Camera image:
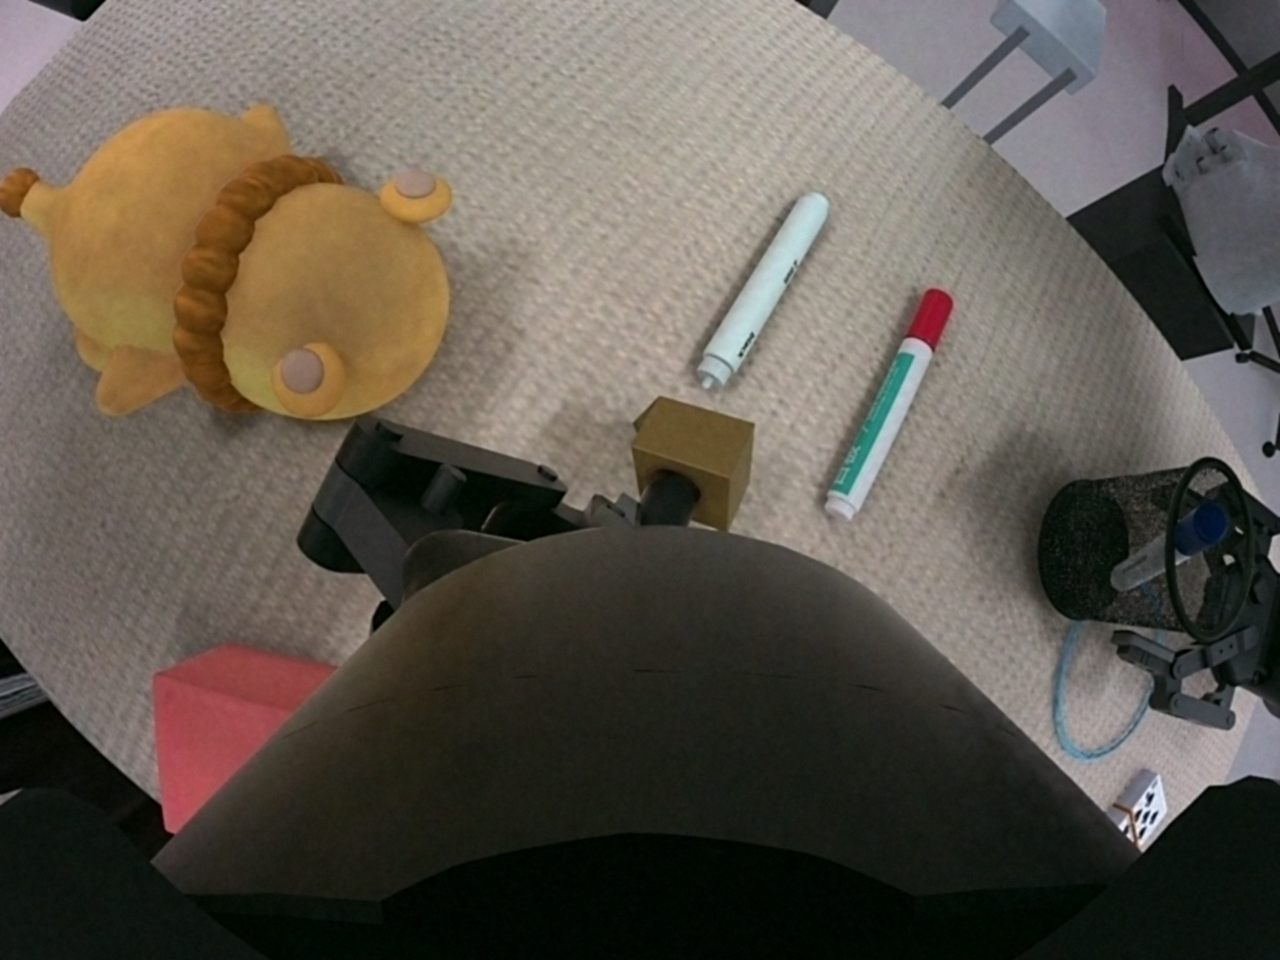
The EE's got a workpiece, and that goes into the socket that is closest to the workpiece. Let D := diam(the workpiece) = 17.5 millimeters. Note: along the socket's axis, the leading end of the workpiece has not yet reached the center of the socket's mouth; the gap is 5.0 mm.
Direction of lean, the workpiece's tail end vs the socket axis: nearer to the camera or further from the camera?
nearer
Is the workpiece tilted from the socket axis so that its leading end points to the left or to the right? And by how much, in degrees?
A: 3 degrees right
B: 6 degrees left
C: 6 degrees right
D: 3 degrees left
D
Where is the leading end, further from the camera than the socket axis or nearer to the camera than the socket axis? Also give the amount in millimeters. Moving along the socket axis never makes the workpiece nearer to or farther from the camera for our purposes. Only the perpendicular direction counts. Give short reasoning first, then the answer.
Leading end at (669, 499), socket at (675, 486)
Gap along the axis ≈ 5.0 mm
Pushed straight in, it lands at (675, 487)
Its miss has a component of 0.4 px further from the camera
Scale that way ≈ 1.48 px/mm
Offset = 0.4 / 1.48 = 0.3 mm
Answer: 0.3 mm further
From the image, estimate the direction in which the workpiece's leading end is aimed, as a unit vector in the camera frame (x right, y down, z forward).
[0.26, -0.50, 0.83]
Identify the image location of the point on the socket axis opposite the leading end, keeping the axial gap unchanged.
(669, 498)
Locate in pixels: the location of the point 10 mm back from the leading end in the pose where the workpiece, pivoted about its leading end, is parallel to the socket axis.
(657, 523)
